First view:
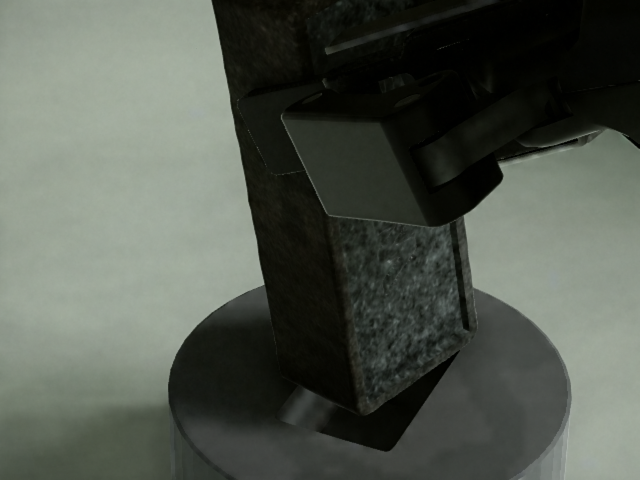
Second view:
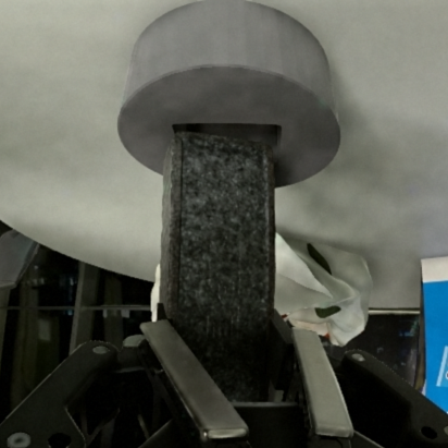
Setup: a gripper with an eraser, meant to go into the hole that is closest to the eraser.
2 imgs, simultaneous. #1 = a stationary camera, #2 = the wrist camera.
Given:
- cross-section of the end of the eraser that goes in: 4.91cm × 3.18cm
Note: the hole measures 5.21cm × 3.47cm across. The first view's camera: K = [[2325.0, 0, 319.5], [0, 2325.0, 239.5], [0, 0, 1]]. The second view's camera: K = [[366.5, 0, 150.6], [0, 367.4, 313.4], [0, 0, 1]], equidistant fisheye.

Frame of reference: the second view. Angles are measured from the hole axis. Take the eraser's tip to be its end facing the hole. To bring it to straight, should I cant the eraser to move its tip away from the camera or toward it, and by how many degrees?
Tip away from the camera, 8°
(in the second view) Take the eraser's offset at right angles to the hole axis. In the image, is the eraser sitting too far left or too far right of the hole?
Left
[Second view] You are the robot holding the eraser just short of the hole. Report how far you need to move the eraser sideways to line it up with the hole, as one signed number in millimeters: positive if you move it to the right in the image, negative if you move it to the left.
+6 mm
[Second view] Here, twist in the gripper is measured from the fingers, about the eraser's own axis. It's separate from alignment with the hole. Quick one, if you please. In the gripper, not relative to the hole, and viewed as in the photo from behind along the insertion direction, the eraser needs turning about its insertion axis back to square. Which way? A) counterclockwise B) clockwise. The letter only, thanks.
A
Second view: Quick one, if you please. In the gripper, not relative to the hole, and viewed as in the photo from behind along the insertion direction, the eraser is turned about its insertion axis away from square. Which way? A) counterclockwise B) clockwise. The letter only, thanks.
B
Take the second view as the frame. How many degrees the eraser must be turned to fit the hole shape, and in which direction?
21° counterclockwise
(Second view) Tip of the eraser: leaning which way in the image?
Left
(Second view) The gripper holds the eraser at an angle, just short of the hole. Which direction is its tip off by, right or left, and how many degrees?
Left, 3 degrees
